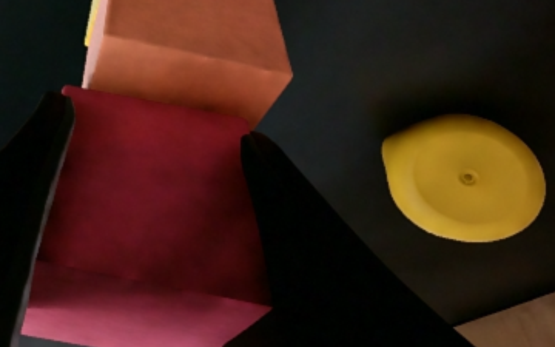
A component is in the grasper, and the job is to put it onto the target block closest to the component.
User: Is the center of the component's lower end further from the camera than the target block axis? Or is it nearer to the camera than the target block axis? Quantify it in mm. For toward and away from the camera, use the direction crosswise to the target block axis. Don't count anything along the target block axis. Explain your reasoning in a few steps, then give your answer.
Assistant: Leading end at (139, 152), target block at (169, 117)
Gap along the axis ≈ 1.4 mm
Pushed straight on, it lands at (139, 147)
Its miss has a component of 30.9 px further from the camera
Scale that way ≈ 2.93 px/mm
Offset = 30.9 / 2.93 = 10.5 mm
Final answer: 10.5 mm further
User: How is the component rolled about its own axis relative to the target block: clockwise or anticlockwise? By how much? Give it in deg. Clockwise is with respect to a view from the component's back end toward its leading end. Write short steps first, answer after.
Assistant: Across its leading end, its midline runs from (56, 137) to (221, 167)
Matched to the target block, that would run from (57, 134) to (219, 170)
So it's rolled about 3° anticlockwise
Final answer: 3° anticlockwise
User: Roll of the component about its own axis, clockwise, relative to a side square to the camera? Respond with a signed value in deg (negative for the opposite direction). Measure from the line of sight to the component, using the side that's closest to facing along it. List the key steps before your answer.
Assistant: Across its leading end, its midline runs from (56, 137) to (221, 167)
Square to the camera, that would run from (56, 145) to (224, 159)
So it's rolled about 9° clockwise
Final answer: 9
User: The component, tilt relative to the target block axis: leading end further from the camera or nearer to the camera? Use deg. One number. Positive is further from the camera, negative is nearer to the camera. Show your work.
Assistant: If it were straight, the component would be seen about 55° from end-on
It's seen about 53° from end-on
Its back end leans 55 - 53 = 2° nearer to the camera, so its leading end points further from the camera
Final answer: 2
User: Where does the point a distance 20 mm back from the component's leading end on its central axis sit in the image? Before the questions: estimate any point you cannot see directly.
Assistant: (132, 238)
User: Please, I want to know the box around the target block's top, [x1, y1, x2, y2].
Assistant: [71, 34, 297, 179]
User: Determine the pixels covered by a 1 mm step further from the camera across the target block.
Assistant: 3.2
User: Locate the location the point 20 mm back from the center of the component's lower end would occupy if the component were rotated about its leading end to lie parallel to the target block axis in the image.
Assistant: (134, 239)
